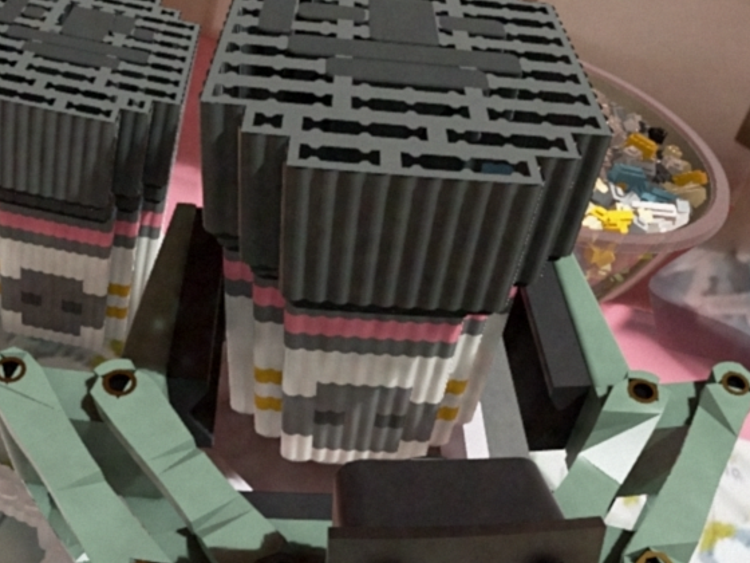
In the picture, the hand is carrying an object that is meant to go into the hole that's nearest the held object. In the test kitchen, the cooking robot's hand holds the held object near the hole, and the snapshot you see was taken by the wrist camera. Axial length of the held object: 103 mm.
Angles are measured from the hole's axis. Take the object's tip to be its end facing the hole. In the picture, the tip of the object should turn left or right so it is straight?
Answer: left
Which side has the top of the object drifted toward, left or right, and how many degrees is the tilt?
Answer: Left, 8°
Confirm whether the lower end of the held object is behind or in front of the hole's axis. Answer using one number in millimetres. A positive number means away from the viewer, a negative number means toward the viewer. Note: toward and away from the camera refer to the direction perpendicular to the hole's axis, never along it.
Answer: 8
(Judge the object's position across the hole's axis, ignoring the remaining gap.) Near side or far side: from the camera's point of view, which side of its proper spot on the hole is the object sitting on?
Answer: Far side
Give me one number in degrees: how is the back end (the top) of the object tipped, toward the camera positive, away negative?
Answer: +5°
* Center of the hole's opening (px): (343, 424)
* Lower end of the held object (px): (352, 383)
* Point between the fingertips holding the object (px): (364, 231)
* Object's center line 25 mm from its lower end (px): (361, 318)
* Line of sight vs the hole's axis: 41°
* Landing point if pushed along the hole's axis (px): (346, 399)
